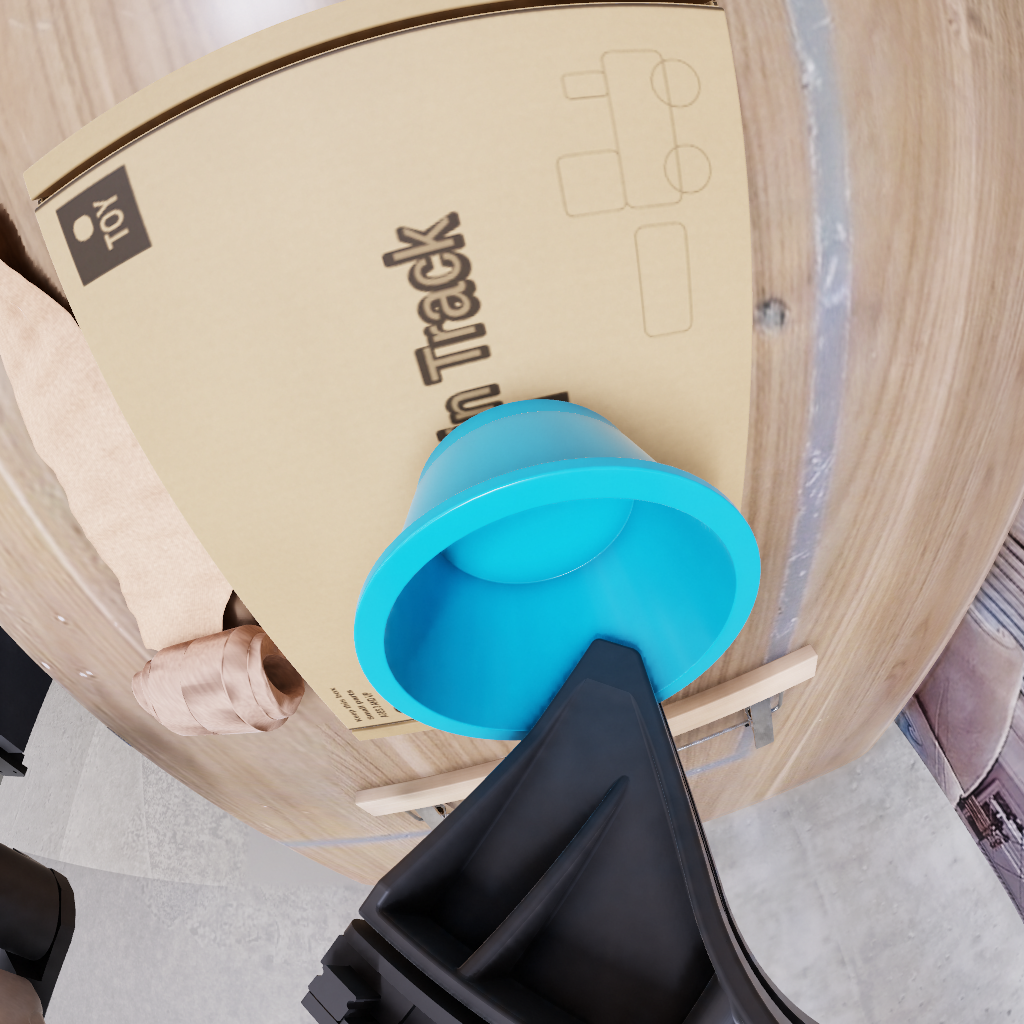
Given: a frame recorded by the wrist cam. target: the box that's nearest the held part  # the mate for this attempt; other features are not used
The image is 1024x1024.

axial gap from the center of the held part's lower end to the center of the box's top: 0.1 cm
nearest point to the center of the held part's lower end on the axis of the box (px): [465, 486]
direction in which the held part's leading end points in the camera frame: [-0.14, -0.62, 0.78]
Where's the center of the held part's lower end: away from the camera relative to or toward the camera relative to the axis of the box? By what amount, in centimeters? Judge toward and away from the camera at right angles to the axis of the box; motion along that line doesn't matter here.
away, 0.8 cm
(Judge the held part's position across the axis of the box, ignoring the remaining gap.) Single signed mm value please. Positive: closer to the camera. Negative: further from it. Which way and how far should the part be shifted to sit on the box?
8
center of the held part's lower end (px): [530, 501]
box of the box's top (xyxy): [31, 4, 725, 731]
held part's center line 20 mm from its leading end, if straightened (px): [546, 558]
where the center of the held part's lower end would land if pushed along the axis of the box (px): [529, 498]
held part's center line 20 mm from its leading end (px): [546, 559]
